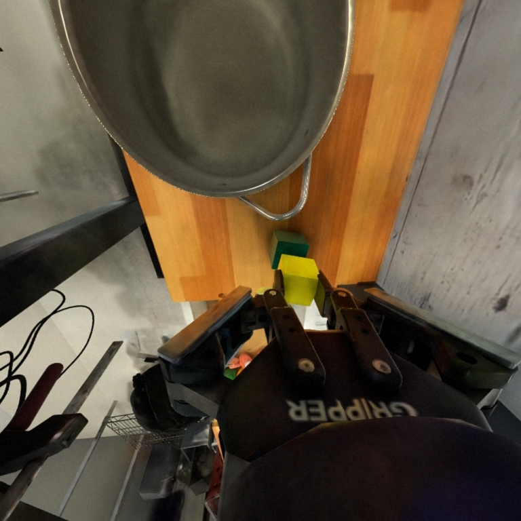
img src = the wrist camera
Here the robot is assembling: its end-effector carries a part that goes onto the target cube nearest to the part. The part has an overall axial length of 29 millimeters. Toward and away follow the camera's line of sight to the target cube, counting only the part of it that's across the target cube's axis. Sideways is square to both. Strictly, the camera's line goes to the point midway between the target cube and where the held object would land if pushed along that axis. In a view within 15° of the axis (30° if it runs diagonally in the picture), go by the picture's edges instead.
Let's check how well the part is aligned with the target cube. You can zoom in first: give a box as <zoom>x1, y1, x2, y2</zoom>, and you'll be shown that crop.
<zoom>230, 220, 330, 320</zoom>
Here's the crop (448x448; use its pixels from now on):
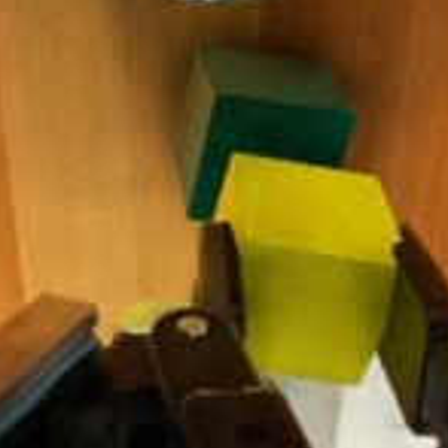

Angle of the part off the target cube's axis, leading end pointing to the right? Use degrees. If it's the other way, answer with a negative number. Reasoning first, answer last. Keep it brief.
Leading end at (285, 222)
20 mm back along its center line: (298, 285)
If it were straight, that would be at (308, 279)
The difference has a component of 11.5 px to the left
At about 5.54 px/mm, that's 11.5 / 5.54 = 2.1 mm
Its back end leans asin(2.1 / 20) = 6° that way, so its leading end points to the right
Answer: 6

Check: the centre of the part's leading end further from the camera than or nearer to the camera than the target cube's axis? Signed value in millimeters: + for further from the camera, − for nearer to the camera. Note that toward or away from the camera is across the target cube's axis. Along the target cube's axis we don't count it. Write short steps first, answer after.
Leading end at (285, 222), target cube at (270, 168)
Gap along the axis ≈ 7.6 mm
Pushed straight on, it lands at (277, 203)
Its miss has a component of 34.8 px further from the camera
Scale that way ≈ 4.1 px/mm
Offset = 34.8 / 4.1 = 8.5 mm
Answer: 8.5

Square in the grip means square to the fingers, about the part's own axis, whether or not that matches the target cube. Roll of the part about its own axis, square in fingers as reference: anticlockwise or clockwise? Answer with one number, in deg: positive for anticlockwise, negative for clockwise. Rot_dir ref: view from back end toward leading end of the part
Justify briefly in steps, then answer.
Across its leading end, its midline runs from (215, 211) to (354, 234)
Square in the fingers, that would run from (213, 221) to (357, 223)
So it's rolled about 11° clockwise
Answer: -11

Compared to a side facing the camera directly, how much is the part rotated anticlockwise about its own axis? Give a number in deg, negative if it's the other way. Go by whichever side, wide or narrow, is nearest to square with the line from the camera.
-25
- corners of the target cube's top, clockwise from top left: (216, 93), (360, 113), (320, 237), (185, 221)
